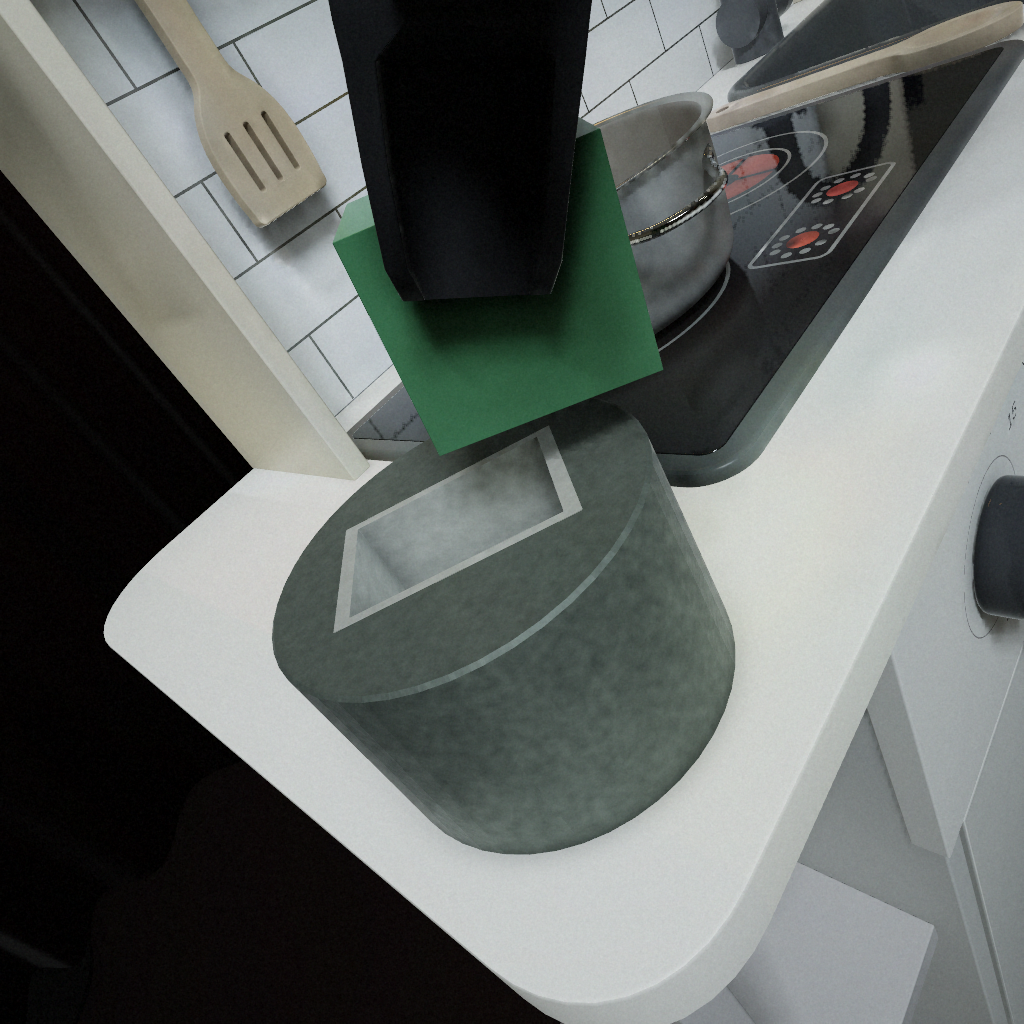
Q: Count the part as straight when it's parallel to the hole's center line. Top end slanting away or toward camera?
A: toward
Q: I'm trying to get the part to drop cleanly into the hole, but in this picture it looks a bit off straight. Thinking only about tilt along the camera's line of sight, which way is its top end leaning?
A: Toward the camera
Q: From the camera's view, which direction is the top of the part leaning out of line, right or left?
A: Right
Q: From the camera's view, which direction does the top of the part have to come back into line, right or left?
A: Left
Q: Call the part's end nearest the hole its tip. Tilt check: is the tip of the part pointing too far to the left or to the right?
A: left
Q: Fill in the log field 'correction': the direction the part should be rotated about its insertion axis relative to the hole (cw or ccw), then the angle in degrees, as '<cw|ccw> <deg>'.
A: ccw 2
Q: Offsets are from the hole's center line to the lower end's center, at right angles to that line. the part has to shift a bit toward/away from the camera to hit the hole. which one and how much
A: toward, 5.7 mm
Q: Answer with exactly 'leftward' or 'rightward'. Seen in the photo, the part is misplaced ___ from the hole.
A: rightward
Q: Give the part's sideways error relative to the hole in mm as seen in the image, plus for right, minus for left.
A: +26.3 mm
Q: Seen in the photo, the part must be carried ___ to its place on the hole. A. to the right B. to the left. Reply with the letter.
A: B
